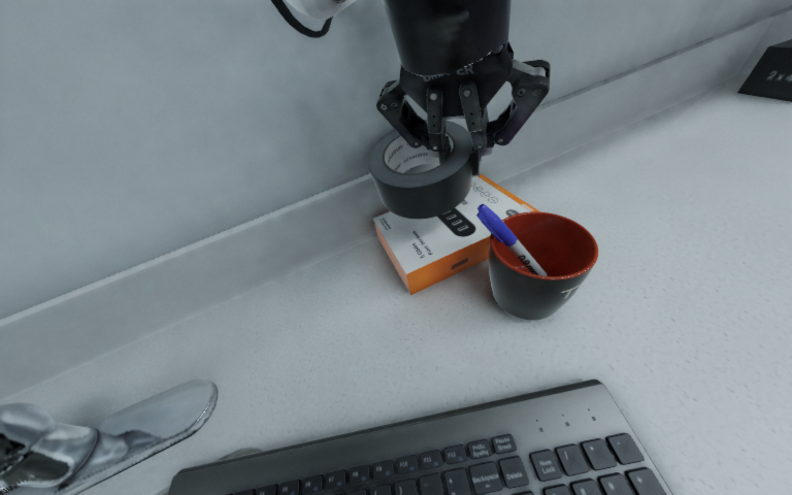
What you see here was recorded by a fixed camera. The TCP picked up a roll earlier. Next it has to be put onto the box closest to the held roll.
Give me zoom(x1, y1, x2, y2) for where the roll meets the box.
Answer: zoom(280, 0, 650, 370)
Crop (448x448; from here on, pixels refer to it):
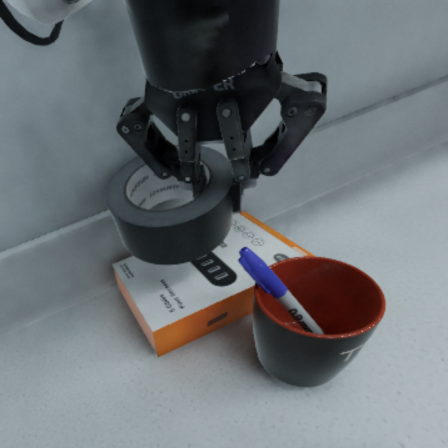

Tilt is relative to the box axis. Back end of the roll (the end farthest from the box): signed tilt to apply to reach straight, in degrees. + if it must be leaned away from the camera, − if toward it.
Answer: 11°

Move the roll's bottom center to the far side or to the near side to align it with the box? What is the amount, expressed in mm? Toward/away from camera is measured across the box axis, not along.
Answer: Can't tell exactly from this view: probably between 11 mm to the near side and 1 mm to the near side. A closer look or another angle would help.

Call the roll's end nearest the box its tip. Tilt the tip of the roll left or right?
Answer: Left

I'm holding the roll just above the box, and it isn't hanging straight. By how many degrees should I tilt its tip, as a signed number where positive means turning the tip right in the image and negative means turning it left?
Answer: -2°

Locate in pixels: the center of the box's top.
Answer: (205, 260)

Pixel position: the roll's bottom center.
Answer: (174, 222)

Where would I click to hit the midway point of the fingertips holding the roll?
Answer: (220, 203)

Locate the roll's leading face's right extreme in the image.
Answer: (231, 213)

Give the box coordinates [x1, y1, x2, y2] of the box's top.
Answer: [111, 210, 317, 332]

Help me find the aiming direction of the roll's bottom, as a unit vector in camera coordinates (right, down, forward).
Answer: [0.23, 0.54, 0.81]

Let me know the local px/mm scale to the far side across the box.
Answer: 0.5

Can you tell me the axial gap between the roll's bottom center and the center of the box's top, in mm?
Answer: 54 mm

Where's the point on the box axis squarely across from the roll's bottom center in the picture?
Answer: (203, 220)

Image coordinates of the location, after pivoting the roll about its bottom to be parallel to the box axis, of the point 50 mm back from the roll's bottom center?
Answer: (168, 175)

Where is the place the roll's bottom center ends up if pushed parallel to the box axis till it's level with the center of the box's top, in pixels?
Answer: (179, 262)
